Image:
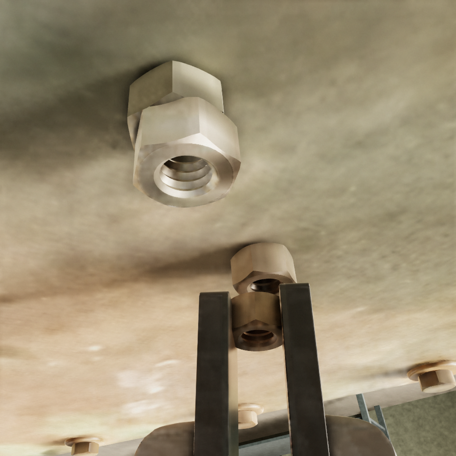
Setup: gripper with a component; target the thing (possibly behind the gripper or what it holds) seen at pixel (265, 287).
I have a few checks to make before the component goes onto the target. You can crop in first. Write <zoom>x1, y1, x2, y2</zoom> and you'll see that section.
<zoom>180, 210, 330, 360</zoom>
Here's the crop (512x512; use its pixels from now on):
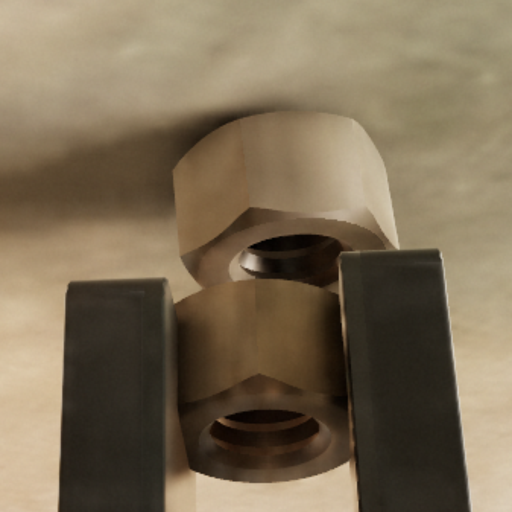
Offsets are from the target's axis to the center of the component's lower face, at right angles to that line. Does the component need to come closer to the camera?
Yes.
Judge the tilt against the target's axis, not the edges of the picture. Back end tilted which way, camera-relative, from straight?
Toward the camera.
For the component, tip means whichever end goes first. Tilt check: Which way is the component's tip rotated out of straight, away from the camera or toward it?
The tip is rotated 5° away from the camera.
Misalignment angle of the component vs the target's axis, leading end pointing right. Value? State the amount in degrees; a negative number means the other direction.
3
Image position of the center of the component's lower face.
(259, 329)
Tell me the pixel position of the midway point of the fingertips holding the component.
(259, 338)
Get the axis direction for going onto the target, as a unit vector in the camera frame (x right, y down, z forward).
[-0.07, -0.82, 0.57]
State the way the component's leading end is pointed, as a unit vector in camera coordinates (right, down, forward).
[0.00, -0.77, 0.64]
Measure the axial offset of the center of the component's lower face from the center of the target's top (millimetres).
3.1
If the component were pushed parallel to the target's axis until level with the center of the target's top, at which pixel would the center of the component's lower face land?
(255, 290)
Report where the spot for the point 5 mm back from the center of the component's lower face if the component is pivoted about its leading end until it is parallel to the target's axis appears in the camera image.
(267, 393)
